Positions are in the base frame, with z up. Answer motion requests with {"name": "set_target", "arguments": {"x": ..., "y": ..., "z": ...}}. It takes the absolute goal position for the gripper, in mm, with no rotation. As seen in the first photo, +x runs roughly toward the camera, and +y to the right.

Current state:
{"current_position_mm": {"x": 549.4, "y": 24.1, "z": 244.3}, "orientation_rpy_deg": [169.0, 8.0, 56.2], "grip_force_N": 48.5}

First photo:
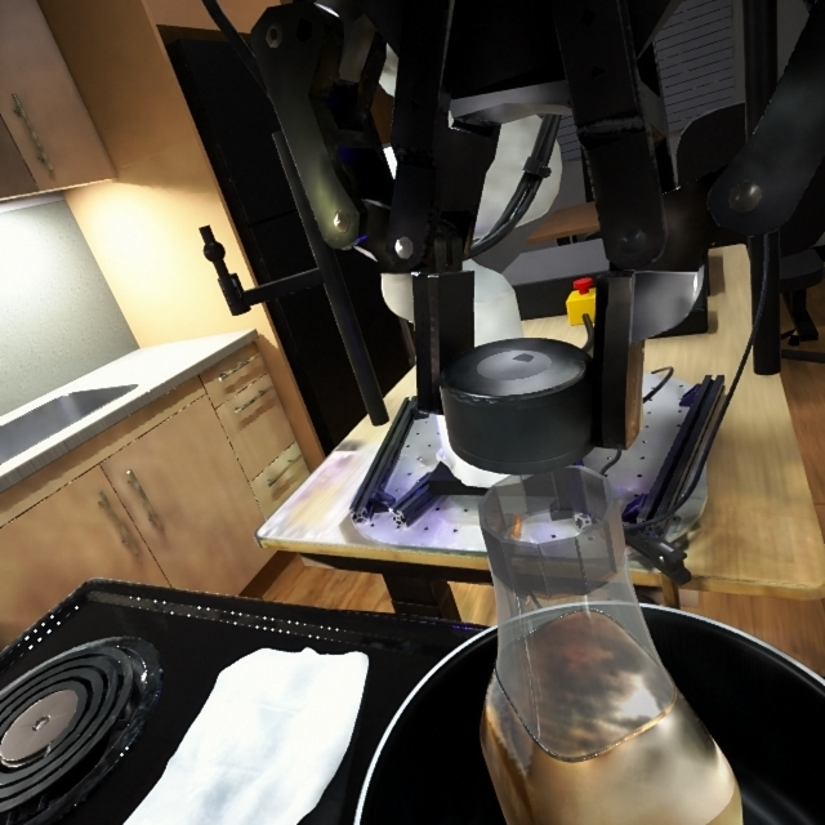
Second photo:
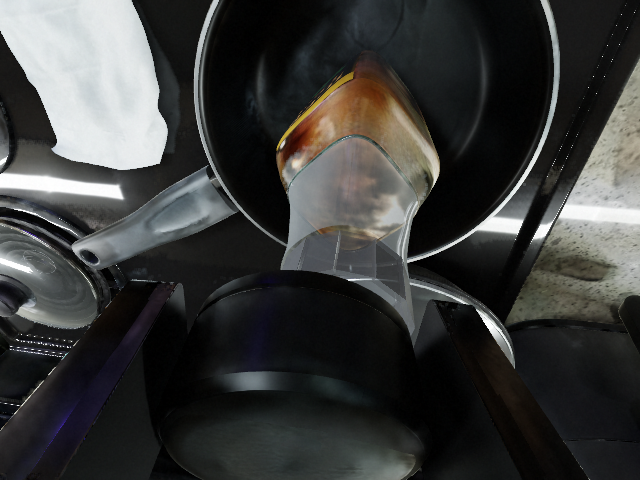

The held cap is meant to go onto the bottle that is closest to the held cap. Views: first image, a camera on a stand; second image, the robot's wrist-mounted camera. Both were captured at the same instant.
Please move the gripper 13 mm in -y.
{"name": "set_target", "arguments": {"x": 549.4, "y": 11.1, "z": 244.3}}
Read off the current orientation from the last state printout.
[169.0, 8.0, 56.2]
